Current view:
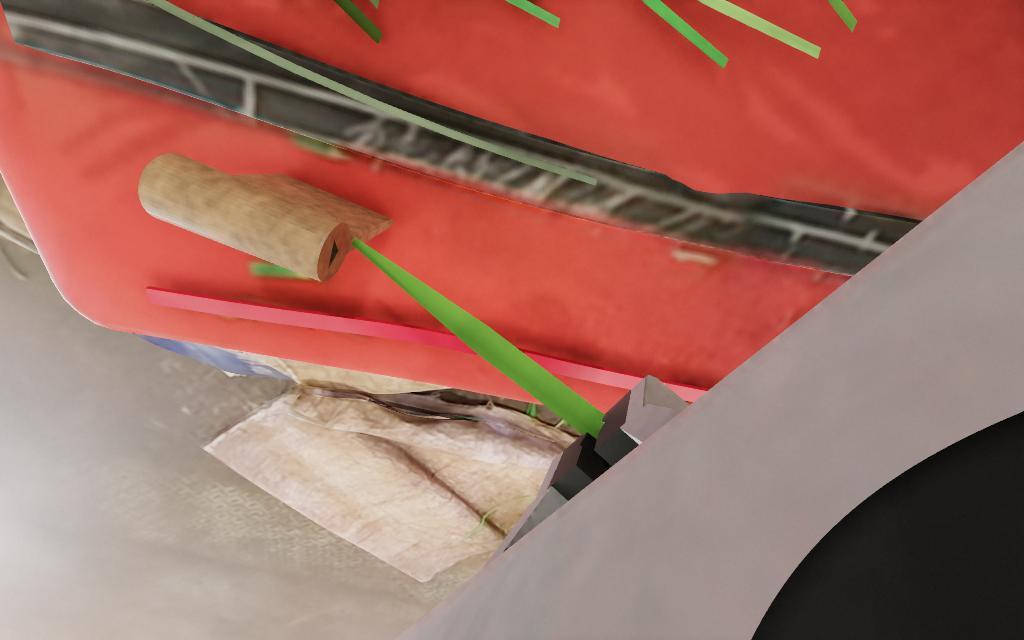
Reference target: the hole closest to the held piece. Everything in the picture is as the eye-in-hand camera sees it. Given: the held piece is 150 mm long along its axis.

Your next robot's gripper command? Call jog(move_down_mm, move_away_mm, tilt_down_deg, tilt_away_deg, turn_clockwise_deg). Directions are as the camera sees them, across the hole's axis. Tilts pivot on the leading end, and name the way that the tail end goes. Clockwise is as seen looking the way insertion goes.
jog(4.3, 1.5, -15, 7, 0)
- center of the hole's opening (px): x=334, y=252
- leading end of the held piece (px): x=353, y=240
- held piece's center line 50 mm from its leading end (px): x=523, y=369
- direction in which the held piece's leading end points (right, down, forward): [-0.80, -0.61, -0.01]
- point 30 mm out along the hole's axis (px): x=453, y=300
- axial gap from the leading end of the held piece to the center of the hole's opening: 3.5 mm
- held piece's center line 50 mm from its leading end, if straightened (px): x=546, y=319
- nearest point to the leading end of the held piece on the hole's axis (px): x=349, y=258
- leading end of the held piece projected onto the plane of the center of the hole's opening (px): x=339, y=234
